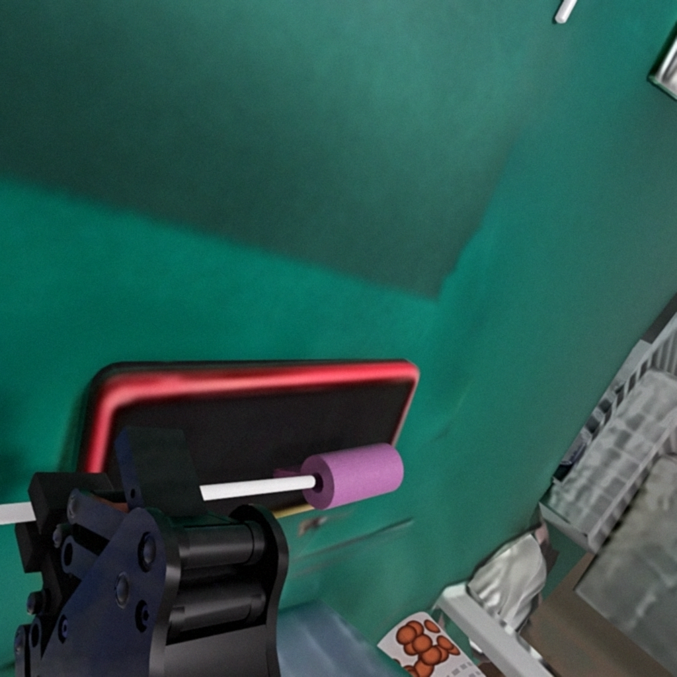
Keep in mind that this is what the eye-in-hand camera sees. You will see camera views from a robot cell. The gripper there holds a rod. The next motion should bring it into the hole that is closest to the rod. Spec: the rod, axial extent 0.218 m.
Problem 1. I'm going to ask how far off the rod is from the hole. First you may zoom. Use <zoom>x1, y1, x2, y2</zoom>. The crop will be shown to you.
<zoom>240, 430, 340, 530</zoom>
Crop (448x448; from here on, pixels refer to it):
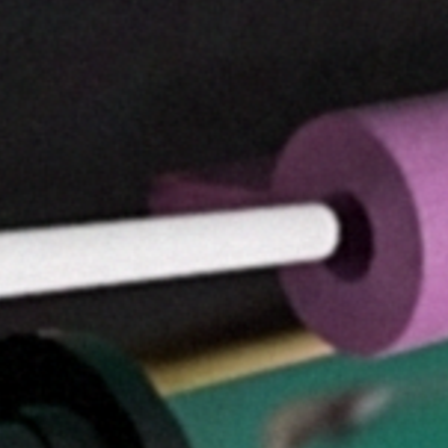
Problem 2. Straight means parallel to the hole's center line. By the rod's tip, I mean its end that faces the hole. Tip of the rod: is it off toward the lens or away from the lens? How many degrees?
Away from the lens, 9.9°
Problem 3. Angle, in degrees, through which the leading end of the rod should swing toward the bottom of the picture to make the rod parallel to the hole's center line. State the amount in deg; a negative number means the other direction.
-4.2
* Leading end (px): (322, 230)
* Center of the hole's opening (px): (344, 236)
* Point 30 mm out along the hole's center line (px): (69, 298)
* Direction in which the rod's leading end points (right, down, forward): [0.63, 0.12, 0.77]
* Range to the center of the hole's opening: 23.9 cm
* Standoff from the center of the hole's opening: 2 mm
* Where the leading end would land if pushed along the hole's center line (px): (340, 226)
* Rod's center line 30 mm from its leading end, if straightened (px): (44, 292)
